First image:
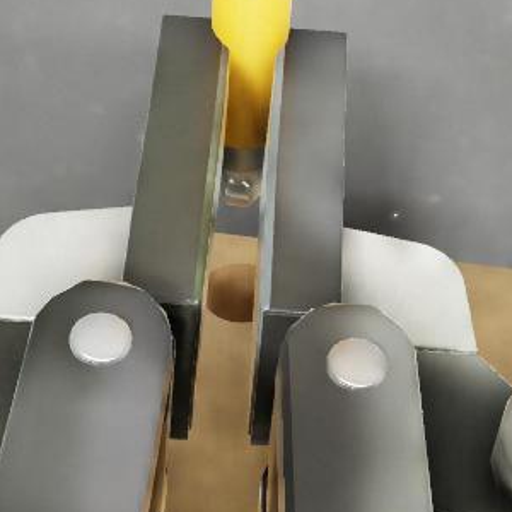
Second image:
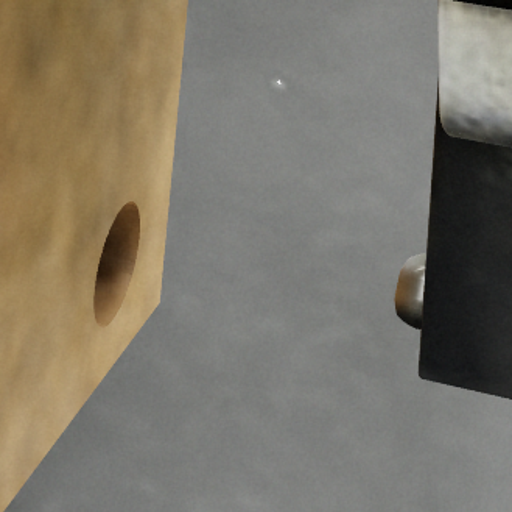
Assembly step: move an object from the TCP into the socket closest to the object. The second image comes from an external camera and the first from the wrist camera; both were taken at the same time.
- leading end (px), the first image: (239,193)
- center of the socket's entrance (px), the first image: (240,292)
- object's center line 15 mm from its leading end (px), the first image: (245,99)
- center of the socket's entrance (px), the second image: (117,264)
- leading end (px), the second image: (401,286)
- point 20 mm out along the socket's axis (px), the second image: (374,330)
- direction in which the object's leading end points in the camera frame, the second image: [-0.94, -0.22, 0.25]
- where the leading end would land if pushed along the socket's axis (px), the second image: (122,215)
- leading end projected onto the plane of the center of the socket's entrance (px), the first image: (233,316)
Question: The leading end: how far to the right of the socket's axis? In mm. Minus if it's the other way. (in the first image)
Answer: -0.7
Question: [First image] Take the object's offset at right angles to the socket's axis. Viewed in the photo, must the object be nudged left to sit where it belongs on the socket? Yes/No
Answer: No
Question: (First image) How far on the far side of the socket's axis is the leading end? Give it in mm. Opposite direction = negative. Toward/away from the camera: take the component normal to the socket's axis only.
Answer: -3.9
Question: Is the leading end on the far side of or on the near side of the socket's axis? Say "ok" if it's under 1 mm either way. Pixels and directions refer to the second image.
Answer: near side
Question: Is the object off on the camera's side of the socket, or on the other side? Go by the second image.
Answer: the camera's side
